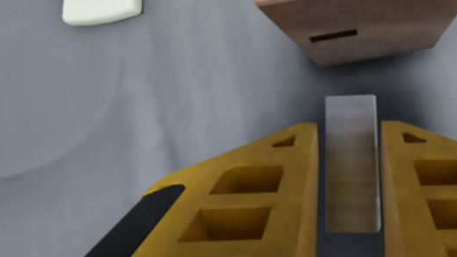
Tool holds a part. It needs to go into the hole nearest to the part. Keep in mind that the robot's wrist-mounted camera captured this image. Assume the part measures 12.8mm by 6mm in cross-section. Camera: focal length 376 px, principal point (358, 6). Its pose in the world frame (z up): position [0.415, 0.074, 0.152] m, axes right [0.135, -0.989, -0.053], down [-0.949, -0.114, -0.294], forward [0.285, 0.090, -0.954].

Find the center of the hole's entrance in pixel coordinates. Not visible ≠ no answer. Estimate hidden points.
(333, 36)
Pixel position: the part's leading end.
(350, 96)
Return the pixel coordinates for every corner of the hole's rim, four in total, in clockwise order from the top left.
(307, 37), (356, 29), (357, 34), (311, 42)
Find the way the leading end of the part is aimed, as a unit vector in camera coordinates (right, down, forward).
[-0.03, -0.95, 0.30]
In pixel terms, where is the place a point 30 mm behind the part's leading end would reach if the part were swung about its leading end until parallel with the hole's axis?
(370, 220)
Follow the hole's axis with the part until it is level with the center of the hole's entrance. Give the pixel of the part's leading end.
(341, 35)
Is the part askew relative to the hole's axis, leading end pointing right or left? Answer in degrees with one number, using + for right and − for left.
8
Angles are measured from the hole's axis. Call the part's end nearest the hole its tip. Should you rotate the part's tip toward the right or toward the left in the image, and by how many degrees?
Toward the left, 8°
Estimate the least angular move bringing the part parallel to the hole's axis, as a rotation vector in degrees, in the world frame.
[0, 0, 8]
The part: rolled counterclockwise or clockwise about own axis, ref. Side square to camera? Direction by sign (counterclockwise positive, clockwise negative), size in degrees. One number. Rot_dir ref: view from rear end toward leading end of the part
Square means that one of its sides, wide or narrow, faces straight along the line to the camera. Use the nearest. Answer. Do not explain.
10
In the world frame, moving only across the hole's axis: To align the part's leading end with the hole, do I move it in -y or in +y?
+y
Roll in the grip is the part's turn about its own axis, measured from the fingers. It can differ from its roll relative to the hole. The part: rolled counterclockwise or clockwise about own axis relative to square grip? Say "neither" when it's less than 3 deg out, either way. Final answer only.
counterclockwise
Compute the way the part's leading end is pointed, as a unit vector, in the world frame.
[0.99, 0.16, -0.01]
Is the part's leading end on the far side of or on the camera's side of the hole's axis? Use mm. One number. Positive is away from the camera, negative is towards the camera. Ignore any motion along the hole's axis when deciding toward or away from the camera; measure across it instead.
0.3
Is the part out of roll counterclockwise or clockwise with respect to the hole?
counterclockwise
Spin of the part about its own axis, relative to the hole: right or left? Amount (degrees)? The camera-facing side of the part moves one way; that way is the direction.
left, 6 deg
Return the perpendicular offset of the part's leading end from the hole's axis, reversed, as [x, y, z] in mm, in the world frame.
[-0.7, 2.1, 0.5]
